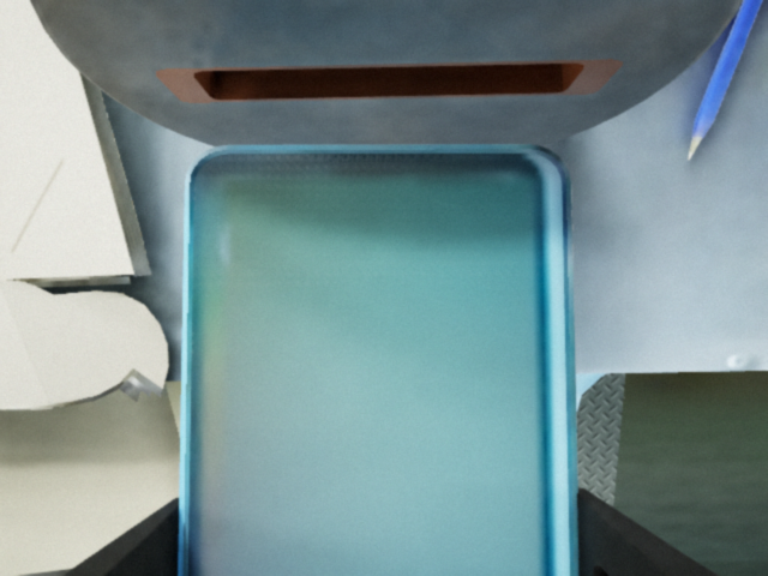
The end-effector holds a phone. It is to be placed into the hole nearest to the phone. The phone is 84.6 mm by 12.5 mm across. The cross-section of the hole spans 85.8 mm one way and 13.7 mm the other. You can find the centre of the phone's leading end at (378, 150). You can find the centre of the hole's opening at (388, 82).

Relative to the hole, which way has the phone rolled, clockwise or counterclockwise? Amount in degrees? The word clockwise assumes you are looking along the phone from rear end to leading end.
0°
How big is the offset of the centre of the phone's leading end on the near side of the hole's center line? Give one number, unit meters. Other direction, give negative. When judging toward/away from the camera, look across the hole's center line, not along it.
-0.0004
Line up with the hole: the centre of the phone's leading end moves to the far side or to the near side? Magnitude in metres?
0.0004 m to the near side
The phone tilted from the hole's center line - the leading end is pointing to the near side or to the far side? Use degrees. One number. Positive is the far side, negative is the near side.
-1
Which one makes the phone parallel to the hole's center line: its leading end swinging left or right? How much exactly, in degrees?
1° left
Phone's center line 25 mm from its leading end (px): (378, 259)
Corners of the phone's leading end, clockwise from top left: (202, 141), (553, 141), (536, 158), (221, 159)
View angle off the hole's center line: 63°
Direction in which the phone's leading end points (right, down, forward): [0.00, -1.00, 0.05]
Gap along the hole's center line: 0.0157 m
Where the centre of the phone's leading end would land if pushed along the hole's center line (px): (377, 83)
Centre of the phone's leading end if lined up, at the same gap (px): (389, 150)
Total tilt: 1°
